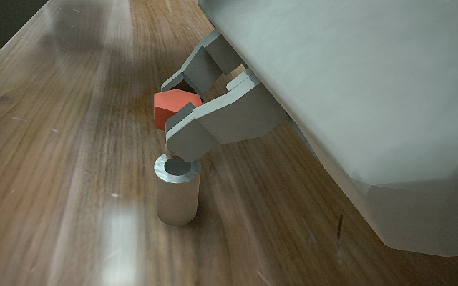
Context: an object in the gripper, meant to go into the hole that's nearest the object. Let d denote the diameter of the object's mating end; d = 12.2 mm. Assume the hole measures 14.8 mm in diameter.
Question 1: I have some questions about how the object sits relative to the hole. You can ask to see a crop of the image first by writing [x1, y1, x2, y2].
[110, 80, 240, 210]
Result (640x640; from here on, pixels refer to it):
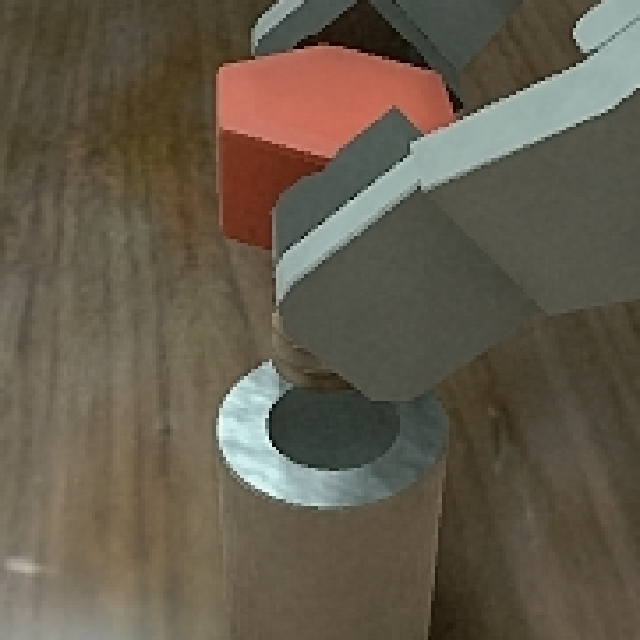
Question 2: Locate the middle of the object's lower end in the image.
[326, 365]
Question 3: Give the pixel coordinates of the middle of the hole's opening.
[333, 422]
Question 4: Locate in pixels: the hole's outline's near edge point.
[333, 471]
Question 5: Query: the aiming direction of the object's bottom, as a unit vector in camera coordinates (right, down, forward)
[-0.15, 0.81, 0.57]
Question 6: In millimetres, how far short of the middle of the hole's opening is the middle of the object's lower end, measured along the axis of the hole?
3.0 mm
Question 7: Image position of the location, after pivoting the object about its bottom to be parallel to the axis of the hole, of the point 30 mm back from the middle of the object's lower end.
[329, 144]
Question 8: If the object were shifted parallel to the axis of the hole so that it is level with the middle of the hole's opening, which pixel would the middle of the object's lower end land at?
[326, 384]
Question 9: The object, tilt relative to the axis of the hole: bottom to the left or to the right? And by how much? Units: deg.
left, 1.2°
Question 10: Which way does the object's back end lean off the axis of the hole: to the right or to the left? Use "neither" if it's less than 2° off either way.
neither
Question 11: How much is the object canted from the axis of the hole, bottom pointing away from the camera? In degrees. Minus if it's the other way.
-4.1
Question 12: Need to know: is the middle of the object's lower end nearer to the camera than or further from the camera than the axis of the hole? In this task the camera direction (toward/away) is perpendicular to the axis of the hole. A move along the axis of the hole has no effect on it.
further
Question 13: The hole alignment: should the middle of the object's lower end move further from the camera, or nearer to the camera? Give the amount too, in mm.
nearer, 6.2 mm
